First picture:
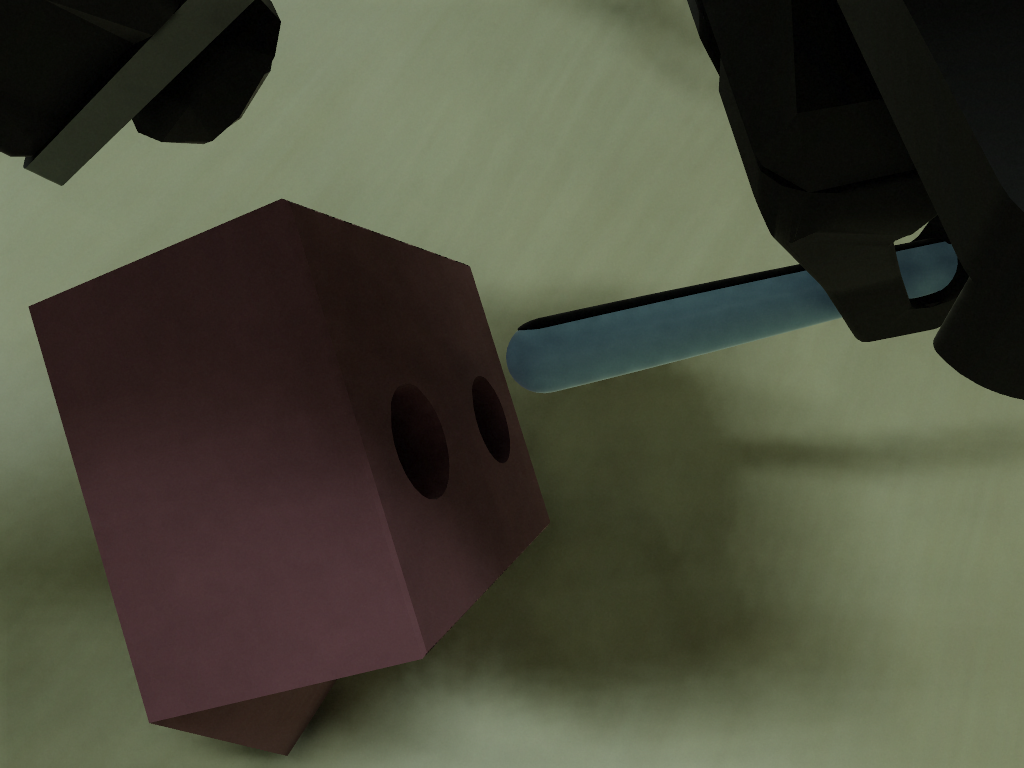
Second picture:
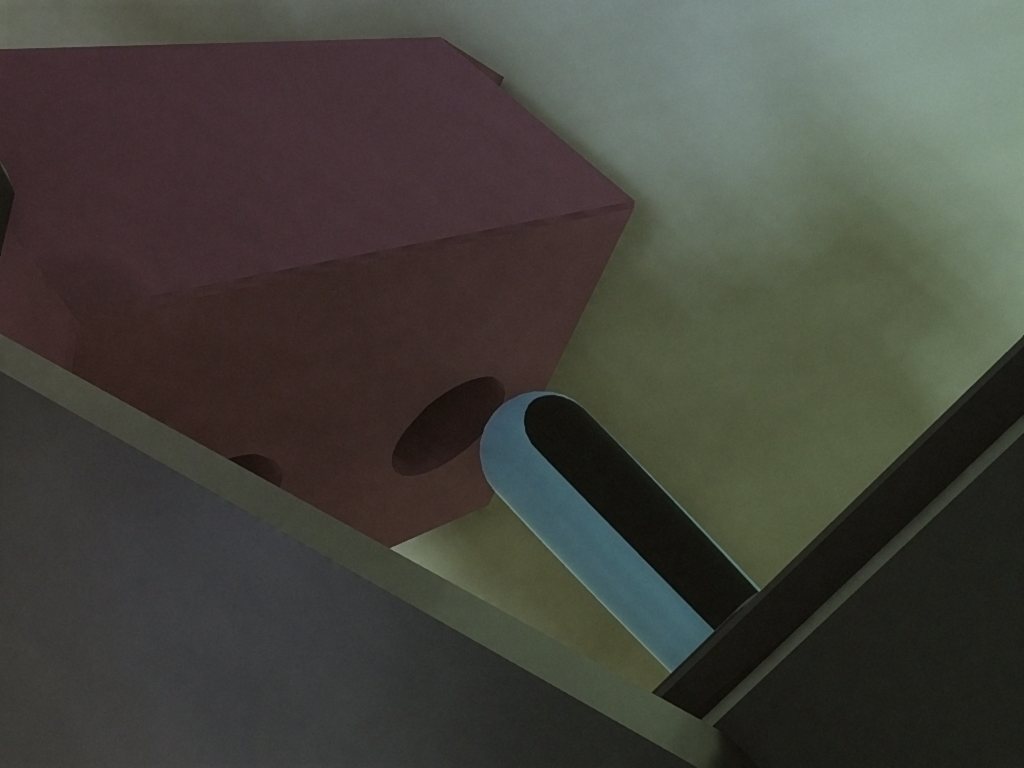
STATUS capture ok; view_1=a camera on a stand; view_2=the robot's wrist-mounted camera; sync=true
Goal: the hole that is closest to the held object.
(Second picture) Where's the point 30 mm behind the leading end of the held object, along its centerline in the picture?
(681, 599)

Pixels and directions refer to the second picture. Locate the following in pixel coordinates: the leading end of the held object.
(501, 408)

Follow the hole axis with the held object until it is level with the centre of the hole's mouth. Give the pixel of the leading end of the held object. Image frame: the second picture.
(471, 378)

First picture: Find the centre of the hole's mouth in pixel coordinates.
(491, 419)

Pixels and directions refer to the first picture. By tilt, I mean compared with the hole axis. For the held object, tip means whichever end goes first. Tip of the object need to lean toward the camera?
No

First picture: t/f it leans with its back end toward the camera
false

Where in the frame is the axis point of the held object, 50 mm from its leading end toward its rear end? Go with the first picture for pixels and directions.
(798, 302)

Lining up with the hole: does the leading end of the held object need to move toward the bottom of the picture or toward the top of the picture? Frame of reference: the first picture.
down

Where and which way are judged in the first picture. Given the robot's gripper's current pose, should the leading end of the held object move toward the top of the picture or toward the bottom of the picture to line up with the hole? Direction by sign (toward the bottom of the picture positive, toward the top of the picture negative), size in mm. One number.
8.3

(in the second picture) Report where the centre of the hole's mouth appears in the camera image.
(449, 427)

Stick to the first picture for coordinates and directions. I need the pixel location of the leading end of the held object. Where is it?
(507, 364)

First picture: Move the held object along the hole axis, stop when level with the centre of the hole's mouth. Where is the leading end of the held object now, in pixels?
(478, 374)

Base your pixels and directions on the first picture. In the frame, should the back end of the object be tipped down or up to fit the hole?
up

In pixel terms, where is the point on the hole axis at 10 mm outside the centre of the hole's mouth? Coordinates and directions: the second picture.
(500, 482)

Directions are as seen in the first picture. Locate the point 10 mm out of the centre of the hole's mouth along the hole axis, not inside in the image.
(544, 402)

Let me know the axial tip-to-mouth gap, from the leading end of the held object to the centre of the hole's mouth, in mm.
5.7 mm
